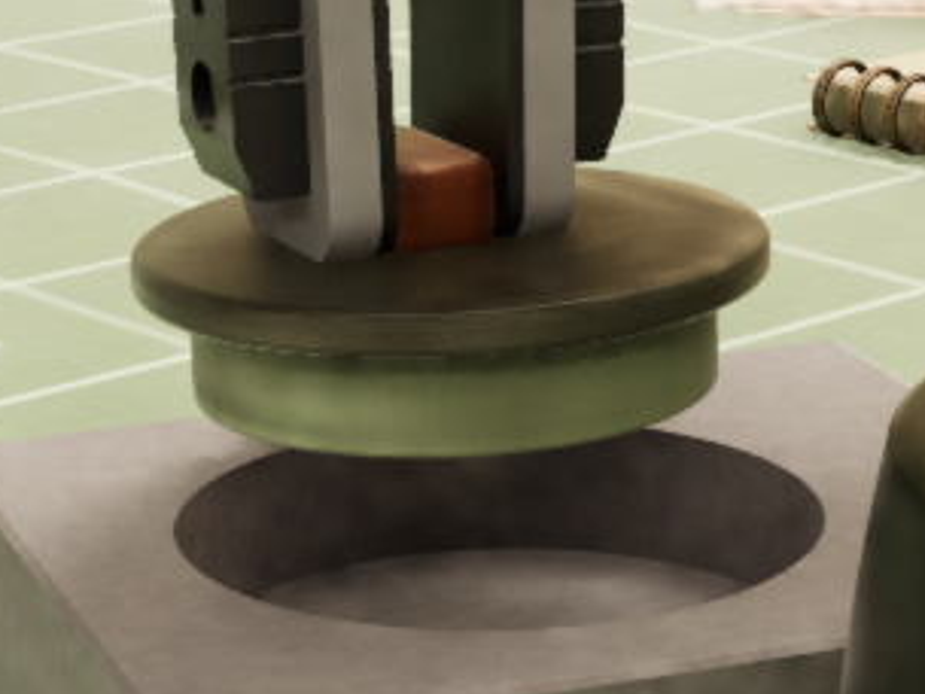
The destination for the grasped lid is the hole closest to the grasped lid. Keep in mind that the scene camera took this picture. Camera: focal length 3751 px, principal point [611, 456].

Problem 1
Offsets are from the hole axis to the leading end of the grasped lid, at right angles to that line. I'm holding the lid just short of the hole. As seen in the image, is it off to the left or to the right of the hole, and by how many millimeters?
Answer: To the left, 3.8 mm
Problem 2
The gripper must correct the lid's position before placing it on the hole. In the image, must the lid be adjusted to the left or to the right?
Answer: To the right
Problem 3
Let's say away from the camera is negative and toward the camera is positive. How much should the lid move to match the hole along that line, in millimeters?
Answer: +6.9 mm
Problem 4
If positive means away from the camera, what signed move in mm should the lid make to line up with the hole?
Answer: -6.9 mm
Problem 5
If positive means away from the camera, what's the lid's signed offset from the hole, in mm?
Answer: +6.9 mm
